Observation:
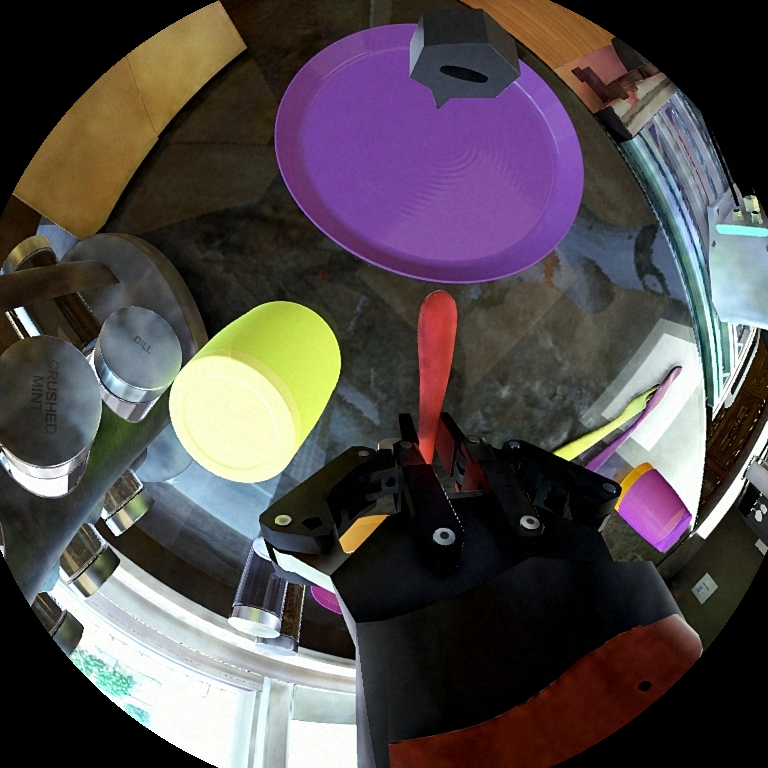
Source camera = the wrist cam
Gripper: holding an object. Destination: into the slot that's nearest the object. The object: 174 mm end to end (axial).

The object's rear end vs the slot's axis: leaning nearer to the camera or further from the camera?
Further

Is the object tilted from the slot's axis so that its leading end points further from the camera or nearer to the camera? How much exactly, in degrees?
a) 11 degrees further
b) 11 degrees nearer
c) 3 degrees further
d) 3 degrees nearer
b

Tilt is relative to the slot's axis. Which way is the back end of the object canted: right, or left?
It's canted left.
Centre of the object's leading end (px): (440, 290)
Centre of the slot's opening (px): (464, 74)
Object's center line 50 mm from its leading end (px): (430, 385)
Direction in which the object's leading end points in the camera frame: [0.02, -0.84, -0.54]
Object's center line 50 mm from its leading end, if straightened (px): (431, 394)
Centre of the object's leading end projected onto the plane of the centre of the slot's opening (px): (444, 72)
